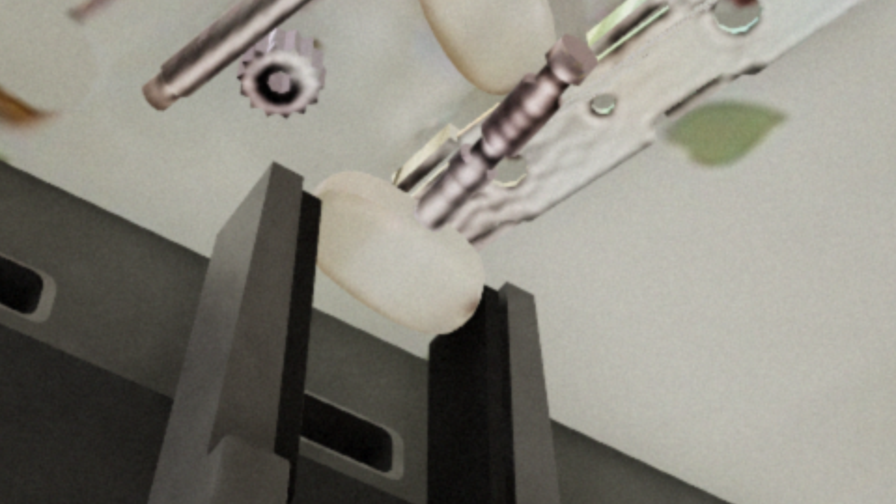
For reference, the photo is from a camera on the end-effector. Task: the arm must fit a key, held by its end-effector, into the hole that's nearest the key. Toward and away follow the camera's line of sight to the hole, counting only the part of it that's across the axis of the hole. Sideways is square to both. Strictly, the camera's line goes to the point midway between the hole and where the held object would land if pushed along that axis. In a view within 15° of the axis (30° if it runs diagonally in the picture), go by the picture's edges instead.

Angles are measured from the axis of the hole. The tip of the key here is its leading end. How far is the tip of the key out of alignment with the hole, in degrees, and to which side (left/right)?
3 degrees, left
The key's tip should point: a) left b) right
b
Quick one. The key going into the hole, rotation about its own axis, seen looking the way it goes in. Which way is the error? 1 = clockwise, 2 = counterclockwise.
1
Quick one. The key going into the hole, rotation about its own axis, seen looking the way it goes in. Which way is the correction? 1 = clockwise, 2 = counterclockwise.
2
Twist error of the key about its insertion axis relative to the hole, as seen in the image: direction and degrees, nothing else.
clockwise 12°
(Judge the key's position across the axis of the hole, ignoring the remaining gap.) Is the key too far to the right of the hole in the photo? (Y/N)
N
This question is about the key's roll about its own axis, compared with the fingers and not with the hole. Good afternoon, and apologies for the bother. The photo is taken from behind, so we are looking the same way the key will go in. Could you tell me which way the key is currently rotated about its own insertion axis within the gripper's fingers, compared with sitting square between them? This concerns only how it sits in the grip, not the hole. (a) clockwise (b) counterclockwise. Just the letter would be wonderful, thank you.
a
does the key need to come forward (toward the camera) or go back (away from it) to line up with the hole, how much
back, 3 mm
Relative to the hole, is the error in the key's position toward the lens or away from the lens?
Toward the lens
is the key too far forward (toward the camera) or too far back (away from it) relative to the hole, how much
too far forward, 3 mm
